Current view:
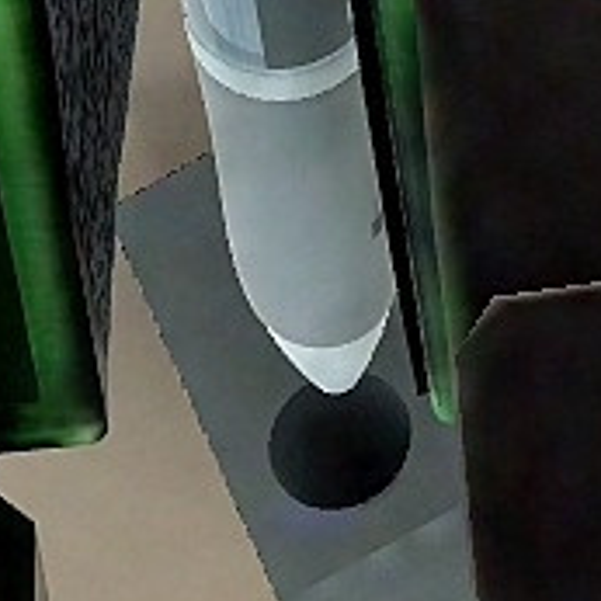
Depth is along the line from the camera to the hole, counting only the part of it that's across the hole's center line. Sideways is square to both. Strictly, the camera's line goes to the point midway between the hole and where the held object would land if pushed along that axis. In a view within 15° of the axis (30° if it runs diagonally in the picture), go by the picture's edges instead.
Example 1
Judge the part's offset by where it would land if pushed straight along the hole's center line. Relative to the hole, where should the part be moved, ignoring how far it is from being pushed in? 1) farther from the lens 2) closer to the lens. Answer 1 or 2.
1
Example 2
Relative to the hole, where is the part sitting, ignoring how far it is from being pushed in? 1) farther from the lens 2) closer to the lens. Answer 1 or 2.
2
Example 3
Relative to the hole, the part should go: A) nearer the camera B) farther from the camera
B
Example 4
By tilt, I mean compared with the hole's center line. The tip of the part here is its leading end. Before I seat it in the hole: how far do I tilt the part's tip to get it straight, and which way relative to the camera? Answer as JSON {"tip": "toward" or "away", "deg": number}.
{"tip": "toward", "deg": 11}
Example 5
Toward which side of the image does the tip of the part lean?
Left
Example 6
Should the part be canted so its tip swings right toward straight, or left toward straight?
Right
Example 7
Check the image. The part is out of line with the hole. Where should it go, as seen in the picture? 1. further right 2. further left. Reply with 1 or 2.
2
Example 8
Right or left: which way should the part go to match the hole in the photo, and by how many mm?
Left, 2.6 mm
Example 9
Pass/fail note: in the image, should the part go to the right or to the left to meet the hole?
To the left
